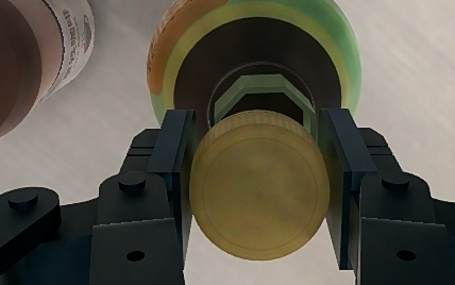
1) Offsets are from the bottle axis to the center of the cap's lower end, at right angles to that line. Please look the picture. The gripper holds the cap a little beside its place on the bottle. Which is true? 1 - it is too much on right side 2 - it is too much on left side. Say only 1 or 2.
2
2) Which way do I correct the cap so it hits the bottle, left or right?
right
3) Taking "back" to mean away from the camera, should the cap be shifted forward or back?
forward
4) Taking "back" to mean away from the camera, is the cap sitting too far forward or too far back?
too far back
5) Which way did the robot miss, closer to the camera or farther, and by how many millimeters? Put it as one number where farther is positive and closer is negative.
+7.6 mm
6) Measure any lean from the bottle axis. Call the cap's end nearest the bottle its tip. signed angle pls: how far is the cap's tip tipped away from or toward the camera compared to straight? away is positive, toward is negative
+8°
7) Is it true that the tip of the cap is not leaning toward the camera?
Yes
